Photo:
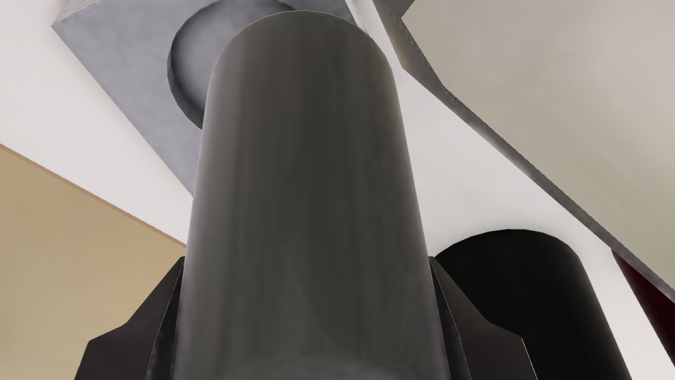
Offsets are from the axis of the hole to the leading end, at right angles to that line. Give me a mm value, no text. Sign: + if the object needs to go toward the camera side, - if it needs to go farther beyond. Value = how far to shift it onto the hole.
-16

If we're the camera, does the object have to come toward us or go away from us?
away from us

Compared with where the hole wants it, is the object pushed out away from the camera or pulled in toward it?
Pulled in

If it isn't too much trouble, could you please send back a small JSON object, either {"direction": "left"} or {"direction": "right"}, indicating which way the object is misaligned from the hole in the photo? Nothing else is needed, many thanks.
{"direction": "right"}

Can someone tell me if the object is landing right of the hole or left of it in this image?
It's landing right of it.
